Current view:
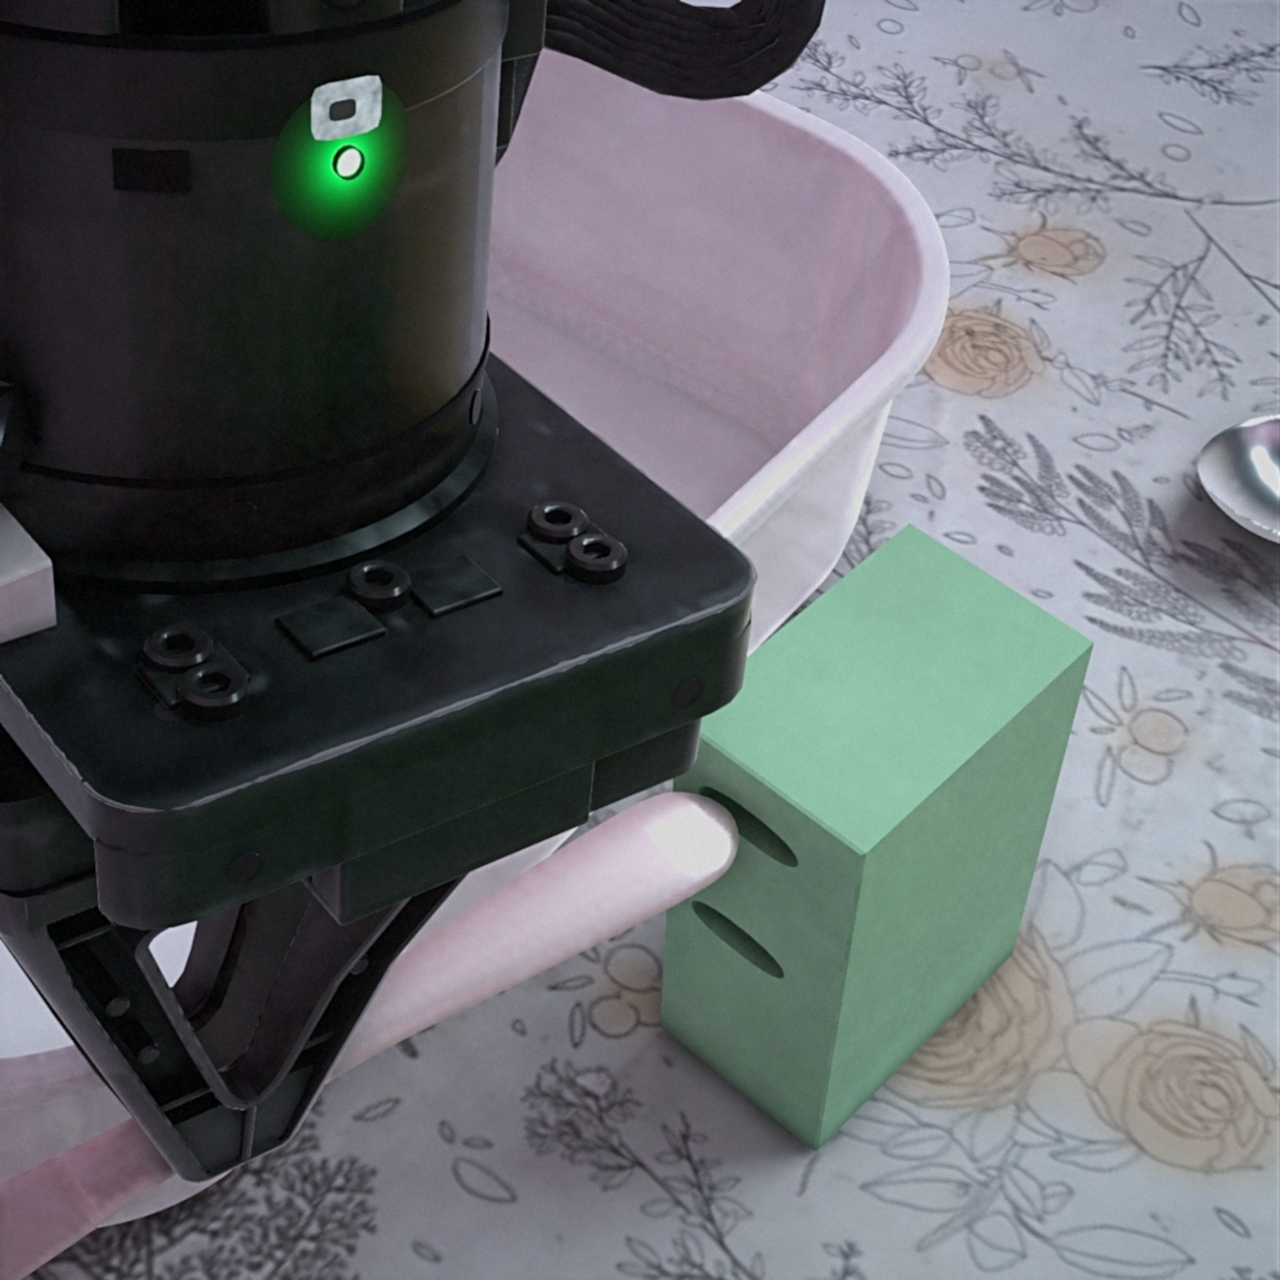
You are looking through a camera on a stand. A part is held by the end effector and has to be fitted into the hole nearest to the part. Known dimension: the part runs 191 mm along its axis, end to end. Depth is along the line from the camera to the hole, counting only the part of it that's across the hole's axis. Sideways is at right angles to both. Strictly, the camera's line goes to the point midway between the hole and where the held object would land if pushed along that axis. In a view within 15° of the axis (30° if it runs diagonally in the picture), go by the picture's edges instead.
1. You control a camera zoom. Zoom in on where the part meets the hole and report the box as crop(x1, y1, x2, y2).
crop(310, 650, 850, 1190)
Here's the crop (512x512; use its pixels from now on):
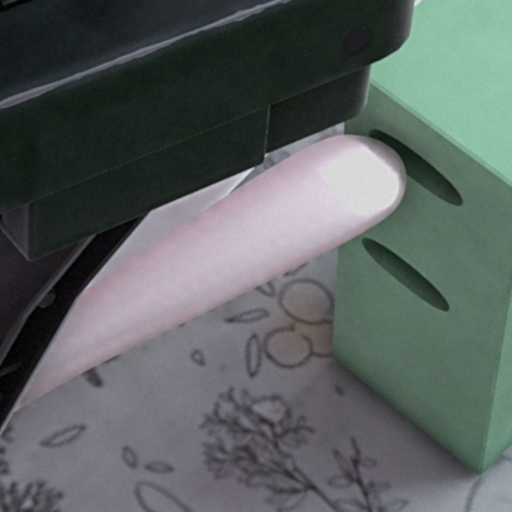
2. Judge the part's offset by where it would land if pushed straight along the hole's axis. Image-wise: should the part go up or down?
Down
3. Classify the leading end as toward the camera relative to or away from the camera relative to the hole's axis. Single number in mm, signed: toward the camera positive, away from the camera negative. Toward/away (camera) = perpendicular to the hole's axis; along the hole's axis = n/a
2.1
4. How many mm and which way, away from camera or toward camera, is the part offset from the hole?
2.1 mm toward the camera.
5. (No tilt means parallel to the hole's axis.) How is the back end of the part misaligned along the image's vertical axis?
Tilted up
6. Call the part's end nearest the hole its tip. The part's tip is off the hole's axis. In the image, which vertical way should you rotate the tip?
Up
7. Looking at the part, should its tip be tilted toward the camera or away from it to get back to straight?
away
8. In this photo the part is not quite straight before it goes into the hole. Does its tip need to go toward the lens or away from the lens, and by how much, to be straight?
Away from the lens, 4°
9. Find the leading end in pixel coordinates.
[396, 153]
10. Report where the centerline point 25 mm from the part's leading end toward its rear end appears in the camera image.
[253, 237]
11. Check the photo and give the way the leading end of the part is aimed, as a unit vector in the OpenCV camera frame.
[0.81, -0.43, 0.40]
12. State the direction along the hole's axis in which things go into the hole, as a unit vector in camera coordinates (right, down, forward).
[0.68, -0.54, 0.49]
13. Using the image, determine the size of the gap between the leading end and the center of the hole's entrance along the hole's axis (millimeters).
2.1
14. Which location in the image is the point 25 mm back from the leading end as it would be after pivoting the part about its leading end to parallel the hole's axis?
[275, 259]
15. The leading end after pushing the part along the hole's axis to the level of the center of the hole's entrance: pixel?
[405, 145]
